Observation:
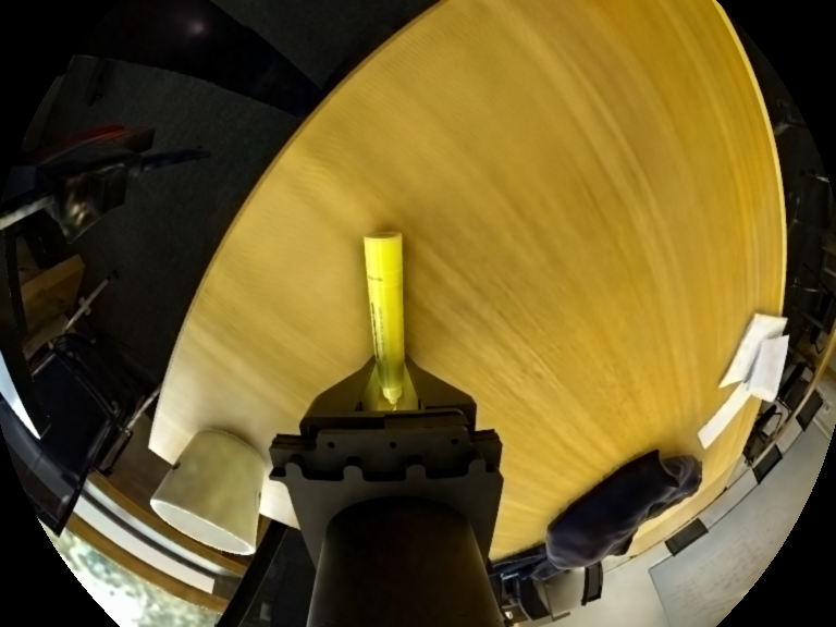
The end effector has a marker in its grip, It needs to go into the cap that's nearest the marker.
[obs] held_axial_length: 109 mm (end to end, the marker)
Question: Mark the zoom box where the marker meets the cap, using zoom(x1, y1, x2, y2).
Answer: zoom(330, 330, 440, 440)
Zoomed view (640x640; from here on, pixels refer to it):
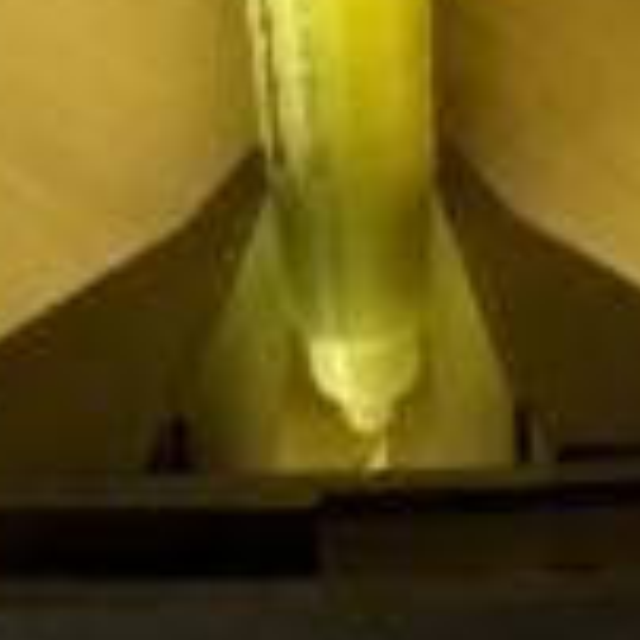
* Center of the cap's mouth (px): x=314, y=437
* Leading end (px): x=370, y=427
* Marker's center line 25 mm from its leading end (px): x=356, y=256
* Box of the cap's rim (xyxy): [259, 399, 370, 477]
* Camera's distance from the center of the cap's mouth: 19.9 cm
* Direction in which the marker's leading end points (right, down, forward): [0.01, 0.89, 0.45]
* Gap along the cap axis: 0.7 mm
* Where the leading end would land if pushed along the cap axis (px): x=370, y=432
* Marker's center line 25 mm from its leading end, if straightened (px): x=355, y=258
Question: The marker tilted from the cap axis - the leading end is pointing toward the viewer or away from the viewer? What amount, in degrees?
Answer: 0.6° toward
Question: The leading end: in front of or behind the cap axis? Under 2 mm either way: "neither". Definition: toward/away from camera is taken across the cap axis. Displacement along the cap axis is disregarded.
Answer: neither
